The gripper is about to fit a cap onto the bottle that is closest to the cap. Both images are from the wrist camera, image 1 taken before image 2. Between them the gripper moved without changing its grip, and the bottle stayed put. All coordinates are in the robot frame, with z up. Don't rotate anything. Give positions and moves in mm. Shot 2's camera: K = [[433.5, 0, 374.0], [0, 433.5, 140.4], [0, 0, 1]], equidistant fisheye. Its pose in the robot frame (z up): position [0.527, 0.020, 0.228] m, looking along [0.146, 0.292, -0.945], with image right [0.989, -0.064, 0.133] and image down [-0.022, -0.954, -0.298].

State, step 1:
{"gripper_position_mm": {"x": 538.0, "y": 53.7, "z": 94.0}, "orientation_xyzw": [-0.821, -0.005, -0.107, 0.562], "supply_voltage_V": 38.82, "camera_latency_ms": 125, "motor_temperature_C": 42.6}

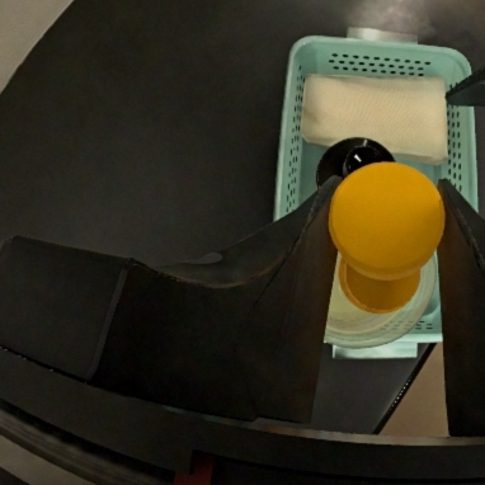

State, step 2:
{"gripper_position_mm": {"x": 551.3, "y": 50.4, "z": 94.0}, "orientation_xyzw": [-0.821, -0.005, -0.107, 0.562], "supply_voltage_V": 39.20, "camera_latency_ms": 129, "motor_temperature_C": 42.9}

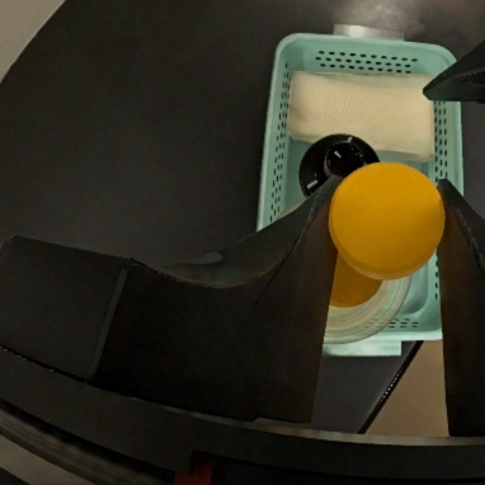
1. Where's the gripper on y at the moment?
50.4
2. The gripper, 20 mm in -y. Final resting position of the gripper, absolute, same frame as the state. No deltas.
{"x": 551.3, "y": 30.4, "z": 94.0}
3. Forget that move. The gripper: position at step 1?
{"x": 538.0, "y": 53.7, "z": 94.0}
